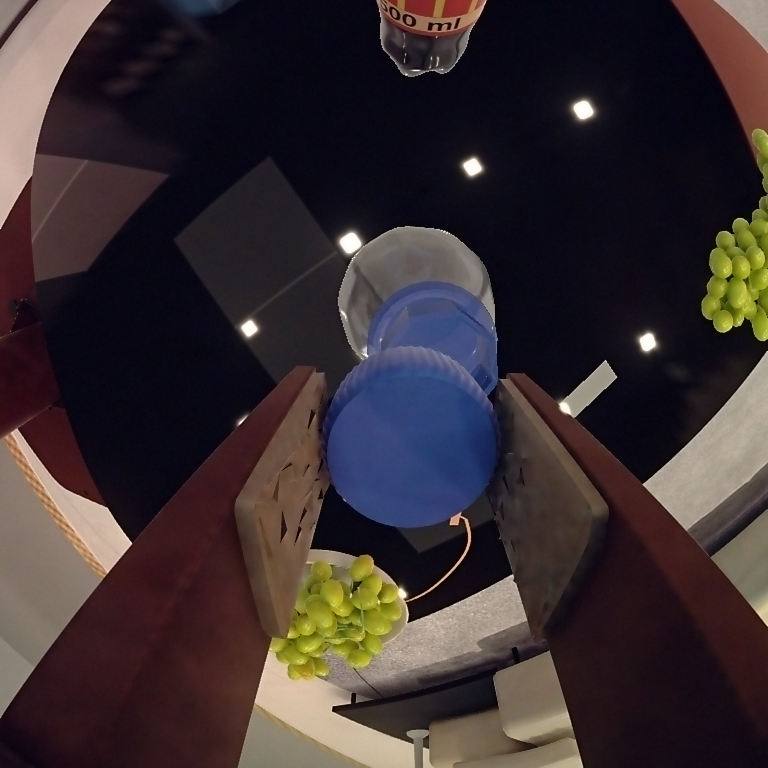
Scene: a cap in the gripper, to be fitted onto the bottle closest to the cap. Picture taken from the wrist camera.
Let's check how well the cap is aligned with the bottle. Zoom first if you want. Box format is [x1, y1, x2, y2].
[230, 240, 530, 540]
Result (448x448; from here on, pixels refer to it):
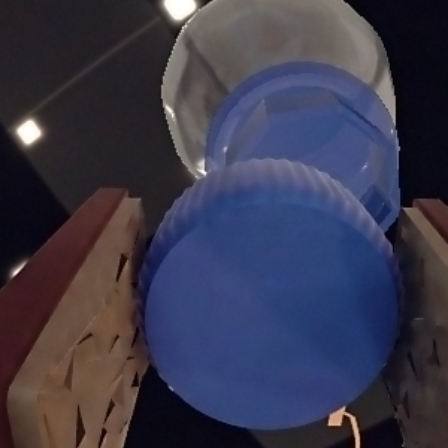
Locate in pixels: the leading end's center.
[266, 272]
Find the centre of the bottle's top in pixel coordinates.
[315, 193]
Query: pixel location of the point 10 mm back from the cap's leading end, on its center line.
[270, 303]
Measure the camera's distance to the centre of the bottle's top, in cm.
7.7 cm
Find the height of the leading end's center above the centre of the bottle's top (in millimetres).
6 mm
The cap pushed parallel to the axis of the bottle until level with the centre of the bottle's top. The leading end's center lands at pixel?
[264, 254]
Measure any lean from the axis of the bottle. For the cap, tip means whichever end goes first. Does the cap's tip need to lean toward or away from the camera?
It needs to lean toward the camera.
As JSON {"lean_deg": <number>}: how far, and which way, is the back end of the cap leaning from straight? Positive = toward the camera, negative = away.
{"lean_deg": 6}
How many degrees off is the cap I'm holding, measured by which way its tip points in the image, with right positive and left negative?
-2°
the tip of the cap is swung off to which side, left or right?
left
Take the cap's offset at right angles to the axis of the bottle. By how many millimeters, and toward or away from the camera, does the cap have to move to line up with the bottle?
7 mm toward the camera.
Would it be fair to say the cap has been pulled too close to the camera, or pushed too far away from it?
pushed
